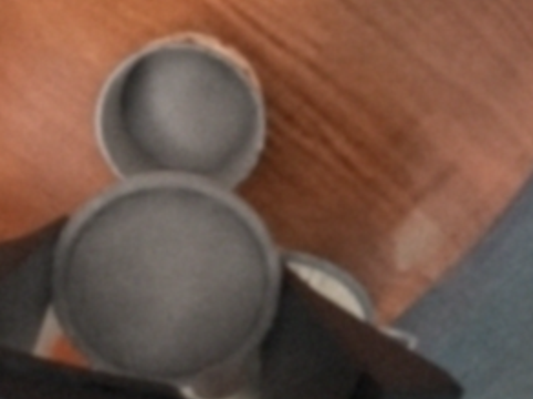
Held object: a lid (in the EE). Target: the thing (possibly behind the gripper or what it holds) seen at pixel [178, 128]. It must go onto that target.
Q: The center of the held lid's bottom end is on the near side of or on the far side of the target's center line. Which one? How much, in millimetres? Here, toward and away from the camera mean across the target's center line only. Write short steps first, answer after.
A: Leading end at (165, 281), target at (178, 128)
Gap along the axis ≈ 45.5 mm
Pushed straight on, it lands at (184, 211)
Its miss has a component of 77.1 px to the far side
Scale that way ≈ 2.44 px/mm
Offset = 77.1 / 2.44 = 31.6 mm
Final answer: 31.6 mm to the far side

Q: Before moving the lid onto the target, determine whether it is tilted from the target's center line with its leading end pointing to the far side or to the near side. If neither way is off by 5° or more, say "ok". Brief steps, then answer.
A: Leading end at (165, 281)
10 mm back along its center line: (166, 292)
If it were straight, that would be at (159, 302)
The difference has a component of 9.7 px to the near side
At about 2.68 px/mm, that's 9.7 / 2.68 = 3.6 mm
Its back end leans asin(3.6 / 10) = 21° that way, so its leading end points to the far side
Final answer: far side
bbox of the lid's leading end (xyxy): [54, 171, 274, 376]
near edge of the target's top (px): (204, 45)
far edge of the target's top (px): (155, 202)
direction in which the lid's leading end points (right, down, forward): [-0.05, 0.02, 1.00]
